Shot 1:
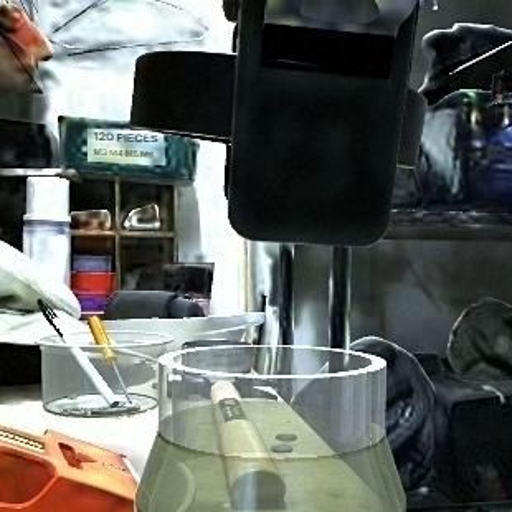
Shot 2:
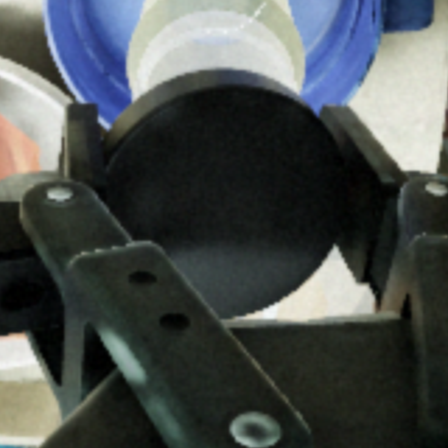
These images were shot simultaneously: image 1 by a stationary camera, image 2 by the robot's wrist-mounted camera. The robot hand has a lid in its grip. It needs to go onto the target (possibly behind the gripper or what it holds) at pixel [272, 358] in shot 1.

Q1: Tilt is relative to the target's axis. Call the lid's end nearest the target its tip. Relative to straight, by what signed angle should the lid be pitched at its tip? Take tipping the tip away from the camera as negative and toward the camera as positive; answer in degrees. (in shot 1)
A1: +10°
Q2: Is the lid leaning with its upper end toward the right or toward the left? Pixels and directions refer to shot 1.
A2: Its upper end is leaning toward the right.
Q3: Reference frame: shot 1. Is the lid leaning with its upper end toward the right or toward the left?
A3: Its upper end is leaning toward the right.
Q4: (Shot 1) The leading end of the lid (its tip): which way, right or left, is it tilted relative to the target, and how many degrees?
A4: Left, 7°
